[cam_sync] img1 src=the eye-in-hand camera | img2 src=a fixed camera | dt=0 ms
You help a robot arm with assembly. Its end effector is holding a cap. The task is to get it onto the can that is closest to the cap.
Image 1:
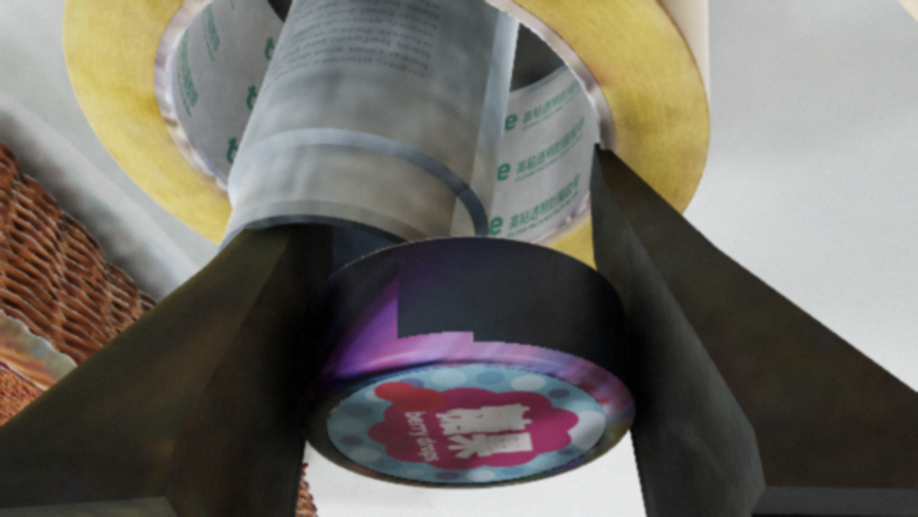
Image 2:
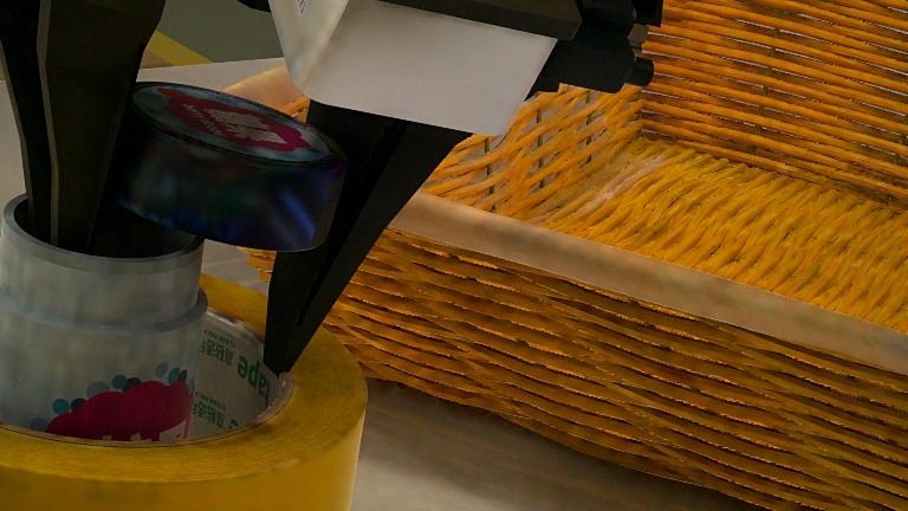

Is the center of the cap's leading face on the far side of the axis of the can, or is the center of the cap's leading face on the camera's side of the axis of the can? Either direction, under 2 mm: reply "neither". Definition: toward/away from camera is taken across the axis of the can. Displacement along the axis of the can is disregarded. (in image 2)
Far side
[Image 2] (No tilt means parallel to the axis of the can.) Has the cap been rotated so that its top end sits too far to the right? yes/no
yes
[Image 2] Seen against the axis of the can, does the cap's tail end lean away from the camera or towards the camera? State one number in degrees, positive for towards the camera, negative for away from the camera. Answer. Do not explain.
-4
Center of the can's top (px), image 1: (340, 289)
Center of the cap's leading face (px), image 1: (463, 328)
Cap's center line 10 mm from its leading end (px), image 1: (465, 386)
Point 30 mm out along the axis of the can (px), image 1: (295, 468)
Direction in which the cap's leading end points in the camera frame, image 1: [-0.02, -0.82, 0.57]
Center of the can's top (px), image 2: (104, 223)
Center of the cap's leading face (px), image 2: (208, 203)
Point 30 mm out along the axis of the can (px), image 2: (122, 79)
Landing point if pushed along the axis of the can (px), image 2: (205, 224)
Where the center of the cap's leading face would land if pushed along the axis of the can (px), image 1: (467, 303)
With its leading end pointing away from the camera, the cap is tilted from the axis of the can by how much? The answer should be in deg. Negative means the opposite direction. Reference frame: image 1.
3
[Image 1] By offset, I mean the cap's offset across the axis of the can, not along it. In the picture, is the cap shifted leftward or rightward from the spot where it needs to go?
It's shifted rightward.
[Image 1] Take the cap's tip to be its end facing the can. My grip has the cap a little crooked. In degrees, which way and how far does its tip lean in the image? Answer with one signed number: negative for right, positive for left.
9°
